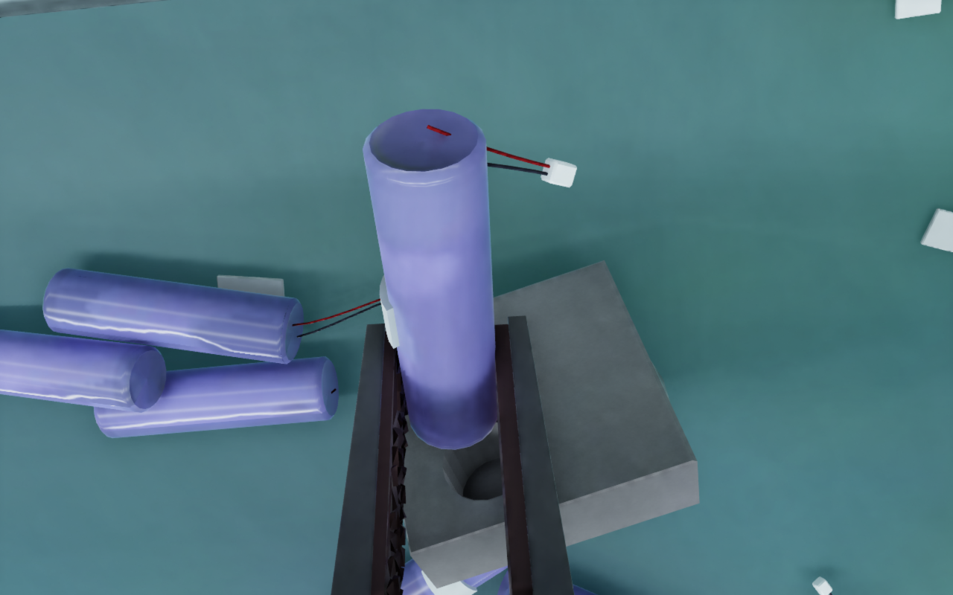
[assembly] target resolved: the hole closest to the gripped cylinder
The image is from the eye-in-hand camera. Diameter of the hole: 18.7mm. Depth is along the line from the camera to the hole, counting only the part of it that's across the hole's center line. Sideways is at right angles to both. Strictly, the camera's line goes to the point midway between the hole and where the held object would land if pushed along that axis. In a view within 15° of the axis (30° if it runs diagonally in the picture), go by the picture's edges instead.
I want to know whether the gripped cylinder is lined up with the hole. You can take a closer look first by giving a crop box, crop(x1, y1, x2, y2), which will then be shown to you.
crop(250, 130, 690, 570)
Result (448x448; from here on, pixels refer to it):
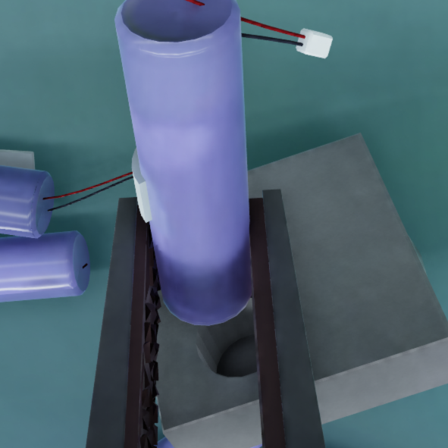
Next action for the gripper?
Swing the gripped cylinder's tail end 12° to the left and 2° toward the viewer, pivoting on its leading end. Move the gripped cylinder 1.5 mm to the right and 2.3 mm toward the viewer. Then push it straight in.
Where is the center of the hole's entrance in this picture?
[238, 335]
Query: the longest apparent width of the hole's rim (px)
88
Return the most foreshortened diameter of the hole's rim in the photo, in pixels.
77
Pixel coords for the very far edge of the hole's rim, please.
[221, 302]
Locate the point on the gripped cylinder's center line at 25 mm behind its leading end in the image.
[198, 206]
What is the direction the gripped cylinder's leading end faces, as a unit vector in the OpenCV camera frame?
[0.04, 0.70, 0.71]
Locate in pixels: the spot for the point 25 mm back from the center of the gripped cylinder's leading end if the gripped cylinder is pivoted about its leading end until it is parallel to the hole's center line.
[172, 221]
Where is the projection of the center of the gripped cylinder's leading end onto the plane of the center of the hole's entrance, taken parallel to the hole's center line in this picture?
[227, 330]
